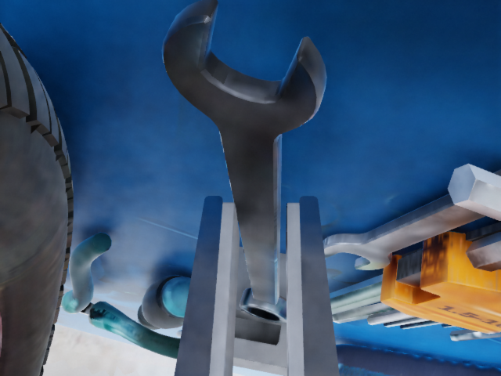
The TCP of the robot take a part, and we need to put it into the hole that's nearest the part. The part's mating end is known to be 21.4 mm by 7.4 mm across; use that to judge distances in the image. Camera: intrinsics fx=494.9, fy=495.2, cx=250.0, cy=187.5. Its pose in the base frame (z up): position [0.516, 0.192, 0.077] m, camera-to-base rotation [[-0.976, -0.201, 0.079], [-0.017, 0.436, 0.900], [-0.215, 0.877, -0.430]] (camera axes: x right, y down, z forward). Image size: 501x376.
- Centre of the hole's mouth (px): (251, 326)
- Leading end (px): (267, 311)
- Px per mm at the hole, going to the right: 2.3
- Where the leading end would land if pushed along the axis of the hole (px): (267, 314)
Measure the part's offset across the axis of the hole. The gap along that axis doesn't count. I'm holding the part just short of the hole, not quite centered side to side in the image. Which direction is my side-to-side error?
Rightward.
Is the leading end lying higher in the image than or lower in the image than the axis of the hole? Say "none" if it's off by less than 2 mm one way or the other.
Higher
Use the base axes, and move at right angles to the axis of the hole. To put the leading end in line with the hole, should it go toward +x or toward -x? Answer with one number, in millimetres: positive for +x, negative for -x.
6.0
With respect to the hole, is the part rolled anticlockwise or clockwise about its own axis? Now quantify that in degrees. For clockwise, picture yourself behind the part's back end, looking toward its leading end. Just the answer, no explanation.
Clockwise, 6°
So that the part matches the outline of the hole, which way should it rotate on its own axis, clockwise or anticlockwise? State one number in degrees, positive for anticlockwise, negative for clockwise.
6
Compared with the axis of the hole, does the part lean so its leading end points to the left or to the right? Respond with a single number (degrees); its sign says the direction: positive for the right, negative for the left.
-1
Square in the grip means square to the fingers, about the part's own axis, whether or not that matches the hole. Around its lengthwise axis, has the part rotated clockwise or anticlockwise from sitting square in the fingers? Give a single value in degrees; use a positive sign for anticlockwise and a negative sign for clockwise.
-16
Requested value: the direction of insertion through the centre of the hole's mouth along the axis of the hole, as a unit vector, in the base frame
[-0.10, 1.00, 0.00]
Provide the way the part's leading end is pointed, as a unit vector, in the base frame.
[-0.08, 1.00, 0.01]
